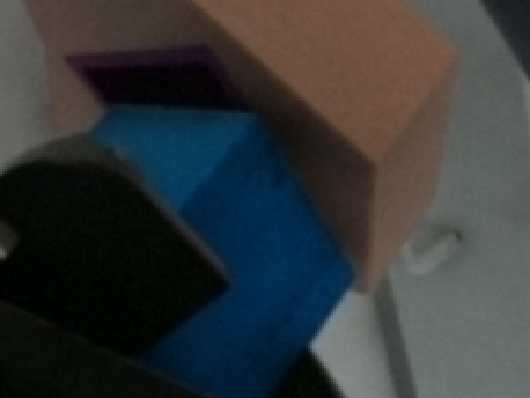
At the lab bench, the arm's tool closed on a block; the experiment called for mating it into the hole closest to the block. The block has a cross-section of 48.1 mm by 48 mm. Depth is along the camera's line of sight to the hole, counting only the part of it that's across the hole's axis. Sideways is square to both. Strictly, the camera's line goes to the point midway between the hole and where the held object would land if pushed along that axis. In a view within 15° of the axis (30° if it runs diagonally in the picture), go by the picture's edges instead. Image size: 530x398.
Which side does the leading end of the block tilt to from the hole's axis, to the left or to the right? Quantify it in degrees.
1 degree left

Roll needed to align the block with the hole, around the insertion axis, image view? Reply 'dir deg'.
ccw 3

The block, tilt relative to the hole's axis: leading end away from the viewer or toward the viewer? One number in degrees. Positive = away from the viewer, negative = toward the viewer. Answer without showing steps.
0

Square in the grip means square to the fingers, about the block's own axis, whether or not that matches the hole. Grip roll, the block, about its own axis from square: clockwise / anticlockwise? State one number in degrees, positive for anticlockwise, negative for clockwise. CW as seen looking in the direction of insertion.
-14

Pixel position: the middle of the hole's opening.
(198, 150)

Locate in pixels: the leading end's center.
(235, 187)

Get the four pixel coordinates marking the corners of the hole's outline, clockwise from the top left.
(79, 68), (207, 61), (323, 236), (192, 212)

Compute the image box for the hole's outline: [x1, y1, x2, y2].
[79, 61, 323, 236]

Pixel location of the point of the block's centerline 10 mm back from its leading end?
(208, 220)

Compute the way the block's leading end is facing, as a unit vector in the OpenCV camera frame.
[0.55, -0.72, 0.41]

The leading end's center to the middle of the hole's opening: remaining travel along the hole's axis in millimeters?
3.1 mm

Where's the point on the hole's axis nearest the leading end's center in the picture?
(190, 159)

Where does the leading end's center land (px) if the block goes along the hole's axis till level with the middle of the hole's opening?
(243, 177)
